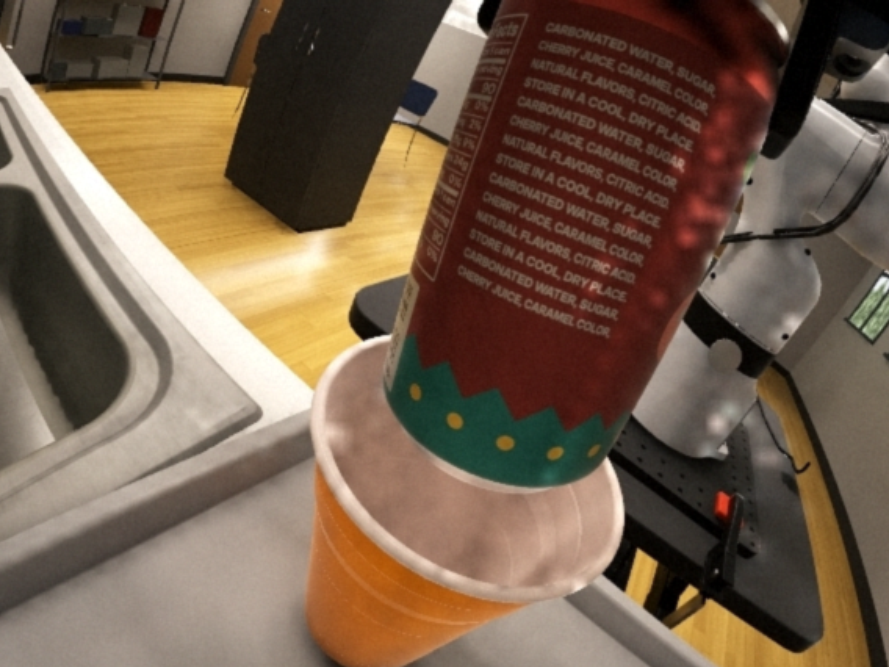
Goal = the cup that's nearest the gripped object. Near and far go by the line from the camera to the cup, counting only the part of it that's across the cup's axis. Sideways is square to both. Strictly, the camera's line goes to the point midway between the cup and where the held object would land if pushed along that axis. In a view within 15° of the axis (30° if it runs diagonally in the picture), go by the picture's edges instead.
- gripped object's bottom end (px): (488, 427)
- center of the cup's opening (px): (484, 440)
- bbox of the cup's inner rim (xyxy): [325, 338, 616, 583]
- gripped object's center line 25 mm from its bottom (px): (524, 341)
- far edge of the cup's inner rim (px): (526, 375)
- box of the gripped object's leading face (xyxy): [395, 374, 574, 496]
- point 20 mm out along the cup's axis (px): (521, 385)
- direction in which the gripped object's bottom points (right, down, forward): [-0.33, 0.83, 0.46]
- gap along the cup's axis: 7 mm
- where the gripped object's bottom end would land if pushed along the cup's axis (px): (475, 446)
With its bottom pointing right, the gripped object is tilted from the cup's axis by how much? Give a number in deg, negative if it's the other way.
9.0
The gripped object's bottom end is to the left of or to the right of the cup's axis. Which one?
left
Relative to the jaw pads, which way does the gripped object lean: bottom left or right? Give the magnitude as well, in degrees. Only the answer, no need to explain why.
0.2° right
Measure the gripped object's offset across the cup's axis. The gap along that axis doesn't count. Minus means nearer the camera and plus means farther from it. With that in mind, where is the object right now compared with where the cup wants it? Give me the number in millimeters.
-4 mm
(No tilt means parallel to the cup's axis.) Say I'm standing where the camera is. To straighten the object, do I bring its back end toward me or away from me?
Toward
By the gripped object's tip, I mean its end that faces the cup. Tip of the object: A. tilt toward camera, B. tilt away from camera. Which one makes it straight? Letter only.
B
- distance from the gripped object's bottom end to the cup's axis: 5 mm
